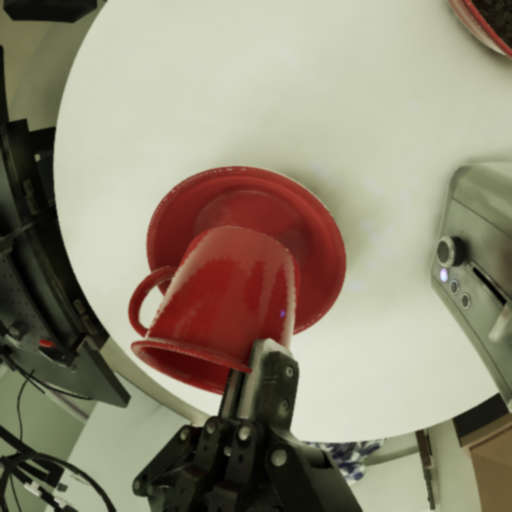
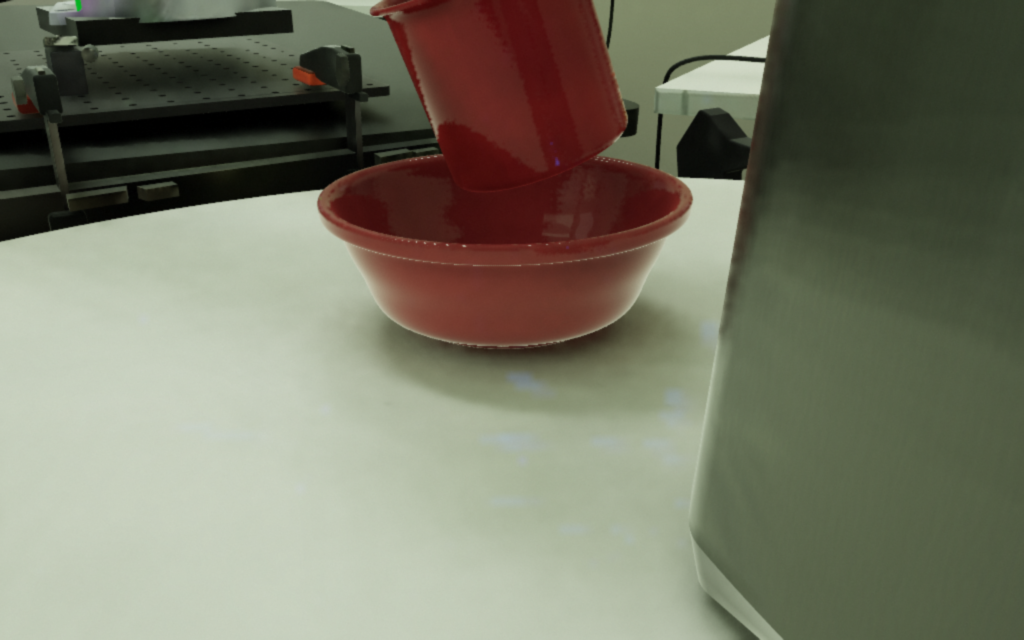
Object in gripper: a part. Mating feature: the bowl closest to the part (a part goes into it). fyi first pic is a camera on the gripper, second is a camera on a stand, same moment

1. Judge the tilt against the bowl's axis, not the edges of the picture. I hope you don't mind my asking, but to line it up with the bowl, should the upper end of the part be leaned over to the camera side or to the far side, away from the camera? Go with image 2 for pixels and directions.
Far side
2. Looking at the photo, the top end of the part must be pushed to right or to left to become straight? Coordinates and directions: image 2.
right
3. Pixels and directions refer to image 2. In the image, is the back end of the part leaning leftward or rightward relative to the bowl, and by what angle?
Leftward, 19°
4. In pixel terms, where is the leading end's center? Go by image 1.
(243, 266)
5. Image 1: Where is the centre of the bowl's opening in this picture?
(240, 272)
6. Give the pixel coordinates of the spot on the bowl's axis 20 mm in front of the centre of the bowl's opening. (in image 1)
(235, 287)
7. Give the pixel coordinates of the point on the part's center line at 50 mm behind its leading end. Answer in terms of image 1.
(223, 330)
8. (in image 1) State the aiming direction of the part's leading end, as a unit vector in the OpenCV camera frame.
[0.21, -0.75, 0.63]
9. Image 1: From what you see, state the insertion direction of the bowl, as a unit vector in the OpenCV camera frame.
[0.14, -0.50, 0.86]
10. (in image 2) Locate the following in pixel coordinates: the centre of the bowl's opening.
(504, 189)
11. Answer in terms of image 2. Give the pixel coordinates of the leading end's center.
(541, 153)
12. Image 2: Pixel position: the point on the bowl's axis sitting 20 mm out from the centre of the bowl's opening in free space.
(504, 144)
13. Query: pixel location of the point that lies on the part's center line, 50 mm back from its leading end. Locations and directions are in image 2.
(502, 43)
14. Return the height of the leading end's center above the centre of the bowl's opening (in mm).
15.4 mm
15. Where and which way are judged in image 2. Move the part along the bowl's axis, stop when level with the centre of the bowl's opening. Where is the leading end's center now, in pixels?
(541, 188)
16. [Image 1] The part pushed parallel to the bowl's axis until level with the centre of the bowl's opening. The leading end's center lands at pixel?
(247, 255)
